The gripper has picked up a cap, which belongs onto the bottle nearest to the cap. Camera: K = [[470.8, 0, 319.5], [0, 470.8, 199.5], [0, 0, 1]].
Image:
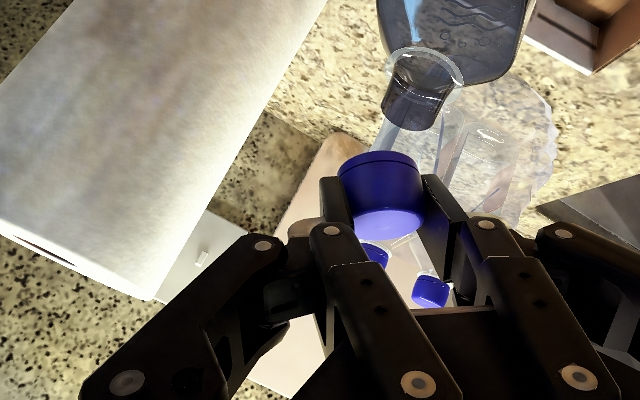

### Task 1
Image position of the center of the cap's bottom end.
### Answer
(376, 171)

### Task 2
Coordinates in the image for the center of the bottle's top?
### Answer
(407, 113)

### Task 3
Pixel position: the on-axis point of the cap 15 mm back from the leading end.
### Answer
(380, 208)

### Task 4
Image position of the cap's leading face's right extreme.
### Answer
(415, 172)

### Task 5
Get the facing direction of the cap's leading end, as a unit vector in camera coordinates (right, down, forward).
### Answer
[-0.04, -0.89, 0.46]

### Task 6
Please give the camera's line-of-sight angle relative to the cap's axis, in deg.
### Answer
60

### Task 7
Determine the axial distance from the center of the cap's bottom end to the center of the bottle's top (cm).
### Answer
3.20

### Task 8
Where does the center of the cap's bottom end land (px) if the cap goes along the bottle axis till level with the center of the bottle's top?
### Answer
(406, 103)

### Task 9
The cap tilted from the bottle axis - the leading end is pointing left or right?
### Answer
Left

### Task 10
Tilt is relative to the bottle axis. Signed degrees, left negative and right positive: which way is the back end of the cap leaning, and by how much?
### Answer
+26°

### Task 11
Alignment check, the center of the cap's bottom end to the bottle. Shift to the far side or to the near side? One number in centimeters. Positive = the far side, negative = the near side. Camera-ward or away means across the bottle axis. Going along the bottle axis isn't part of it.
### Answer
0.57

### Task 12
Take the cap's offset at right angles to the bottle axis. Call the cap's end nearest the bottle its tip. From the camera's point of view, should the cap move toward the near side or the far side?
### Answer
Toward the far side.

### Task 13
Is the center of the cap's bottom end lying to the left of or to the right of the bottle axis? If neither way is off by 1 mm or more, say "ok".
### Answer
Left

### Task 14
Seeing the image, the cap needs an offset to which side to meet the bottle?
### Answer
The right

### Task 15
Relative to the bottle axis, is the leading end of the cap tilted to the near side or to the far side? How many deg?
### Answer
7 degrees to the far side
